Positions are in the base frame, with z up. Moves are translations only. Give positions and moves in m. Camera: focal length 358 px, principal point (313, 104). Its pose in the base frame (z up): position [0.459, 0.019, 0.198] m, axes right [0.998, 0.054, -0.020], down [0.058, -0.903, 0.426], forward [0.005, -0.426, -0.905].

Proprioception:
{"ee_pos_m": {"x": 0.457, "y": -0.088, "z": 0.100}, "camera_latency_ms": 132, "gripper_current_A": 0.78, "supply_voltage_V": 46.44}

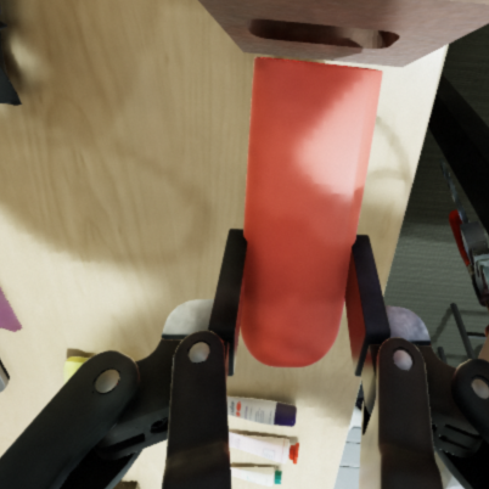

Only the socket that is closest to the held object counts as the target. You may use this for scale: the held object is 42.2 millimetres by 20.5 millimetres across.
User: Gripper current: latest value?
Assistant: 0.78 A
